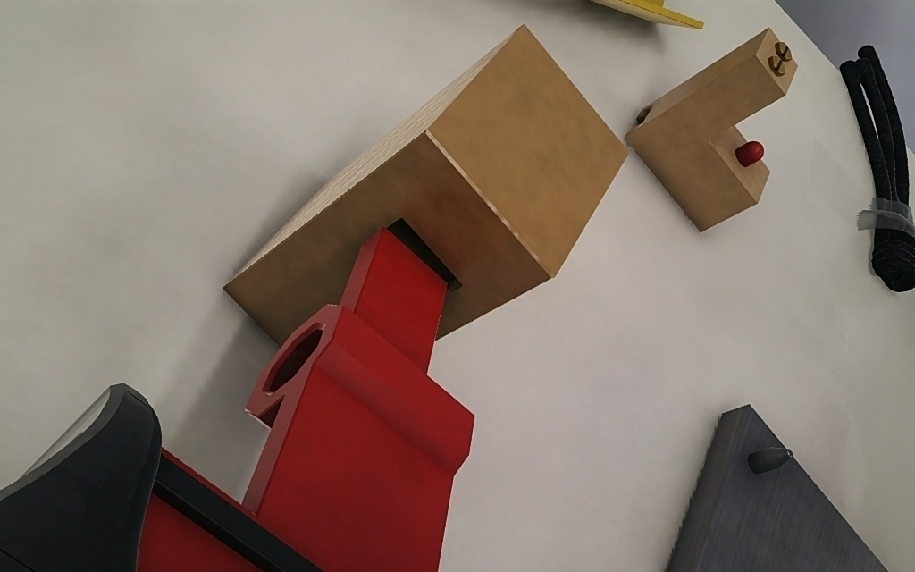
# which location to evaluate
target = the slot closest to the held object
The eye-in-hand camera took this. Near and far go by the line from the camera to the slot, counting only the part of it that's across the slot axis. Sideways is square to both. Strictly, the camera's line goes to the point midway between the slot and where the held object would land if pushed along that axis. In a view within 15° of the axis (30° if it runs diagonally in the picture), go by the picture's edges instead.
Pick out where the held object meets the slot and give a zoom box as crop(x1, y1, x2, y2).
crop(140, 130, 520, 510)
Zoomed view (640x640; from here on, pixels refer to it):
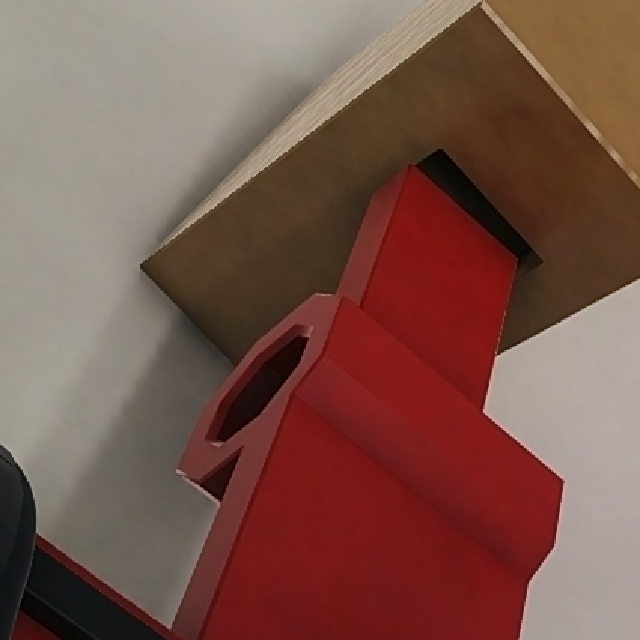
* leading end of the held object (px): (446, 226)
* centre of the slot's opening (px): (473, 218)
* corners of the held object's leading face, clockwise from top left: (371, 194), (411, 161), (519, 258), (479, 289)
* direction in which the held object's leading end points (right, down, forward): [0.12, -0.56, 0.82]
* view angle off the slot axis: 45°
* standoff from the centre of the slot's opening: 3 mm
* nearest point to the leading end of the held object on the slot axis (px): (460, 234)
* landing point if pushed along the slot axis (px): (458, 210)
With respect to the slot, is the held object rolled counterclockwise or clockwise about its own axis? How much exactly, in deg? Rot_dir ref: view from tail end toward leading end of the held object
counterclockwise, 1°
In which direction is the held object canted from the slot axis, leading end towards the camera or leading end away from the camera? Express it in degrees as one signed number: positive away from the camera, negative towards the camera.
14
